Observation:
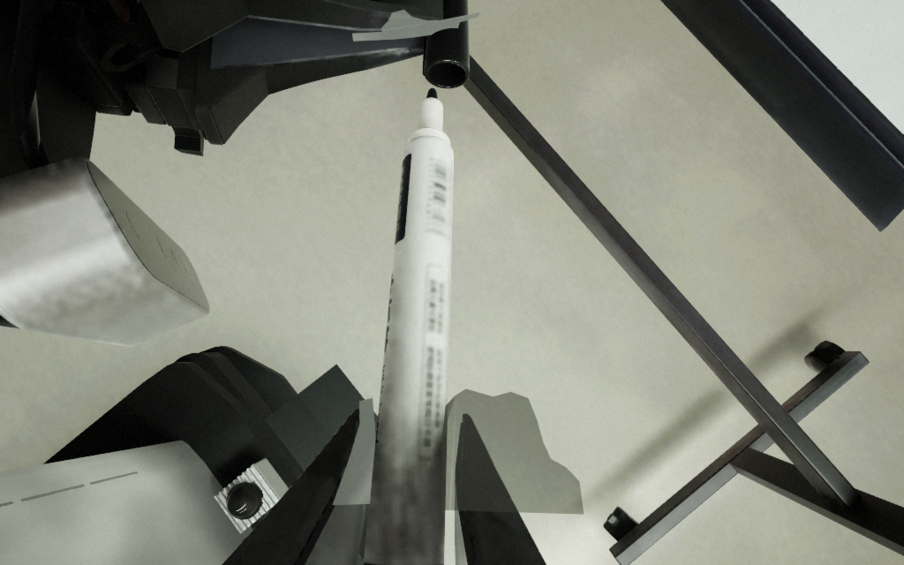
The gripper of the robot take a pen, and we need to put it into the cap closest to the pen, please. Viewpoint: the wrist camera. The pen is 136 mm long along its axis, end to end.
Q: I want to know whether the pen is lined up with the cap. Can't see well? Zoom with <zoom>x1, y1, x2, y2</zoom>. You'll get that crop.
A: <zoom>370, 40, 520, 190</zoom>
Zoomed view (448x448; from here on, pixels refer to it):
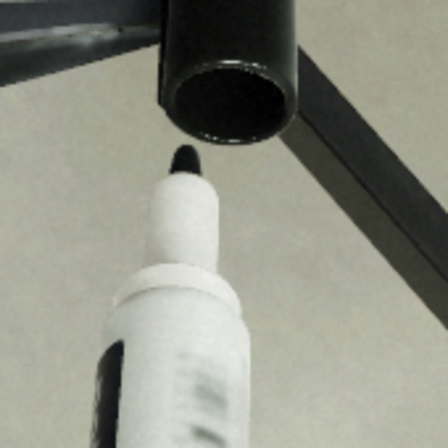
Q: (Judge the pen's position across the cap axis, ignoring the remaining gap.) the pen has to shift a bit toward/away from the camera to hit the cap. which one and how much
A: toward, 4.1 mm
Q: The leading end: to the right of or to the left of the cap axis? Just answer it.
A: Left
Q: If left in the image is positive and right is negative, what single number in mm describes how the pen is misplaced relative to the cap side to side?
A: +4.4 mm
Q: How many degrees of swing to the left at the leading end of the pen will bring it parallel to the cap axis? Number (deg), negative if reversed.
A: 1
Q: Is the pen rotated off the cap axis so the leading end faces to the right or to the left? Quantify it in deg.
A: 1 degree right
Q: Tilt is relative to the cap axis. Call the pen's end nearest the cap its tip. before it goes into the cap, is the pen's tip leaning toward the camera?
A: no
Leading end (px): (187, 147)
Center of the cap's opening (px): (229, 106)
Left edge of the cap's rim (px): (173, 104)
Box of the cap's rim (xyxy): [173, 70, 285, 140]
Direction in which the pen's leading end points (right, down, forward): [0.02, -0.90, 0.44]
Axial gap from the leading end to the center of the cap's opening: 2.3 mm
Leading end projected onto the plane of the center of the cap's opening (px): (187, 128)
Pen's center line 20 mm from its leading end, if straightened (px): (181, 320)
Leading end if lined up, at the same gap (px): (229, 126)
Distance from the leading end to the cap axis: 6.0 mm
